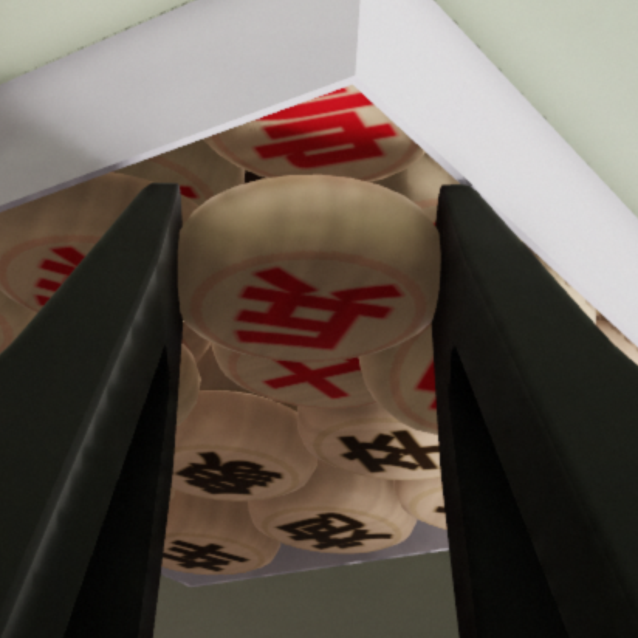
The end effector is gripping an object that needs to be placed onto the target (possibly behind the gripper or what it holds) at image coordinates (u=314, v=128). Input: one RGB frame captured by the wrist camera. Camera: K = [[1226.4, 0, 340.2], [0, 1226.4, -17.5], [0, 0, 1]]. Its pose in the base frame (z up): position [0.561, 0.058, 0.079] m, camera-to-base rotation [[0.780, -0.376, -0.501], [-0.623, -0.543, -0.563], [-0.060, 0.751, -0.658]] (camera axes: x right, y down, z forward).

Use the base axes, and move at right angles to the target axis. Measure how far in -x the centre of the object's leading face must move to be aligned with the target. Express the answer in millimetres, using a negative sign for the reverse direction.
-2.6
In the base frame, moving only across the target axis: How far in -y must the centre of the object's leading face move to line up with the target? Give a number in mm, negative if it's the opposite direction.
-3.5
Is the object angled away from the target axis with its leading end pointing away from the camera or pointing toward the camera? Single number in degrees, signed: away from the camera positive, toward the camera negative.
1.0
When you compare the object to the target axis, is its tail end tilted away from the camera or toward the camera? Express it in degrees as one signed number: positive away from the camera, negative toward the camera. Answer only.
-1.0
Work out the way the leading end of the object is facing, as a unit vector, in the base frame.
[-0.07, 0.04, -1.00]
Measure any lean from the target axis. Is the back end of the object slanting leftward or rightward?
It slants rightward.
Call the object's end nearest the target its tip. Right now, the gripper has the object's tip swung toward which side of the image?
Left
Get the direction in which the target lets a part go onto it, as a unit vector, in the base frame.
[0.00, 0.00, -1.00]
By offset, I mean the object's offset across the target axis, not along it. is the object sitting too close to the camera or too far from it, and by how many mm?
too far from the camera, 4.3 mm
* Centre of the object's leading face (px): [308, 235]
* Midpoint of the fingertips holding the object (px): [308, 234]
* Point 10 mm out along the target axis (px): [306, 215]
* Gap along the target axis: 9.7 mm
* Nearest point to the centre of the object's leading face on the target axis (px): [306, 212]
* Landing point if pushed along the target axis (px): [316, 152]
